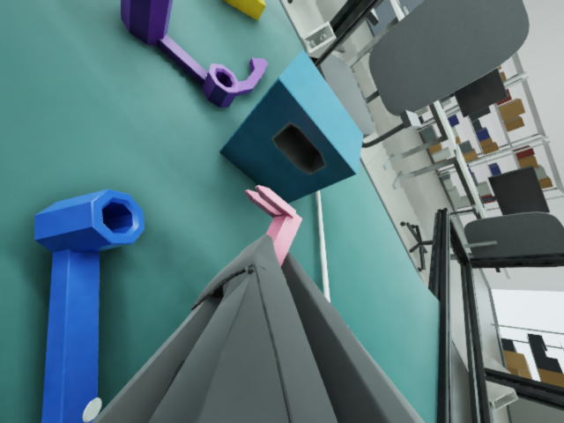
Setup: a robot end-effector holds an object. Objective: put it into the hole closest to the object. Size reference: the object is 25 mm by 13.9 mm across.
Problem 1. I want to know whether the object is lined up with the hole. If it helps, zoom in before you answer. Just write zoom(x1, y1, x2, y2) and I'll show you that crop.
zoom(240, 100, 400, 260)
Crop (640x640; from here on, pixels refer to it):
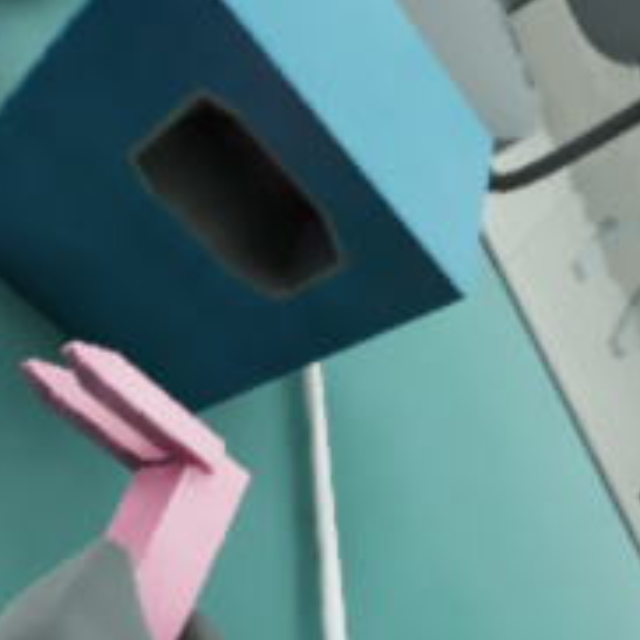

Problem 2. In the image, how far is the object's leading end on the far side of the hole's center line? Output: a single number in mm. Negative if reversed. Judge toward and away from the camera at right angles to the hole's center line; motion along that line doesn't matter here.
2

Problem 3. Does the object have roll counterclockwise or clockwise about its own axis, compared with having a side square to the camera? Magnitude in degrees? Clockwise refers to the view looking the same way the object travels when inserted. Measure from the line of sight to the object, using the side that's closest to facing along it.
Clockwise, 26 degrees

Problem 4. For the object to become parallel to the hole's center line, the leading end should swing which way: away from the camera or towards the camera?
Away

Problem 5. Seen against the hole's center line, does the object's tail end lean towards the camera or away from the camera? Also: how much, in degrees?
Away, 11 degrees

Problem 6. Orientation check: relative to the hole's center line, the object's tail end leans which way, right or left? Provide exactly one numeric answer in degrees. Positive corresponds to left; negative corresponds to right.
3

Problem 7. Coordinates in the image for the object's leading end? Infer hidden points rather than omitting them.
[143, 414]

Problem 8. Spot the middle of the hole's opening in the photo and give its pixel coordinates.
[241, 208]

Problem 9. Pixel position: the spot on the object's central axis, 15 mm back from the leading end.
[78, 538]

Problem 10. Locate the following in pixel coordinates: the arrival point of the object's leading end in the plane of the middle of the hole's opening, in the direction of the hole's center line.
[232, 219]
